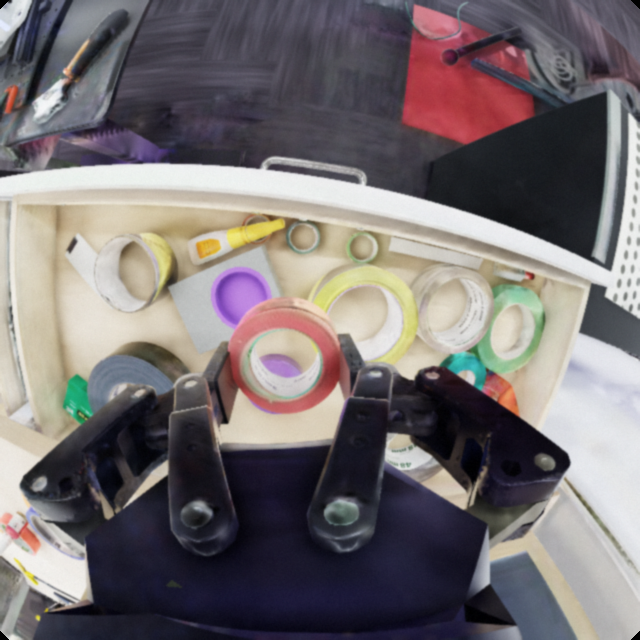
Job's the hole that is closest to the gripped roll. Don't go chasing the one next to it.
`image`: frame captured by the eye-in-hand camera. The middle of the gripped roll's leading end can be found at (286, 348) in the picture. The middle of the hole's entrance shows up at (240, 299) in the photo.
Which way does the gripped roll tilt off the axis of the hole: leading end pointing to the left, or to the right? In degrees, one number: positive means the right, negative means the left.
-1

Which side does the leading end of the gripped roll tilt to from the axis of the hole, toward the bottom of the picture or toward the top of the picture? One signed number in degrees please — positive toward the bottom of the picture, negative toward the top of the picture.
-4

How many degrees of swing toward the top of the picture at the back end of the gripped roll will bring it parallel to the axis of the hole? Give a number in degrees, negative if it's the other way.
4

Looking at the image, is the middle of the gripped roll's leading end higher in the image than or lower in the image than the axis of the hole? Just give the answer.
higher

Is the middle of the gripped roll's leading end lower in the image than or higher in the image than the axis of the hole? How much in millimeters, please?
10.4 mm higher

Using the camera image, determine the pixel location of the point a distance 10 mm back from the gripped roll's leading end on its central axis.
(286, 358)

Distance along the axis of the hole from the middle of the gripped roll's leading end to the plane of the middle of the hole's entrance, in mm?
Unclear from this far: roughly 148 to 181 mm. A closer look would settle it.

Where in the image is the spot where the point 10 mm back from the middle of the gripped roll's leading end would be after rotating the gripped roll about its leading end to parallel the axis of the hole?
(285, 356)

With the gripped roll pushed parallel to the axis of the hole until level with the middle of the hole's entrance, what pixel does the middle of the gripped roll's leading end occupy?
(293, 287)
